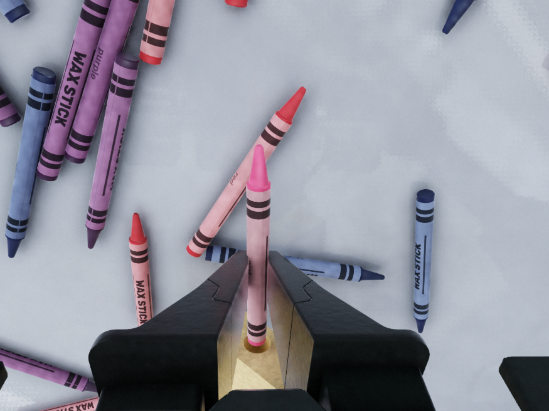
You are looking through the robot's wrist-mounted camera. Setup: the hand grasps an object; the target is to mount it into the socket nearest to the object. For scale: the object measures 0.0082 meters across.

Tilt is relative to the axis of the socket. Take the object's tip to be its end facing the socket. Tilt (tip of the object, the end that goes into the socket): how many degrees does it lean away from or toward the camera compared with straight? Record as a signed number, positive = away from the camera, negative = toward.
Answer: 3°

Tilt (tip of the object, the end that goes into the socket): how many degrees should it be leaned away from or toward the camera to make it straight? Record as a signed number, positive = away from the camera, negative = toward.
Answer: -3°

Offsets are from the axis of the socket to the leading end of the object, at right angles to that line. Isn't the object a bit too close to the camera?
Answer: Yes

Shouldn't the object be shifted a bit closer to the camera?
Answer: No

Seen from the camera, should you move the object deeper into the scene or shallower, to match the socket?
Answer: Deeper
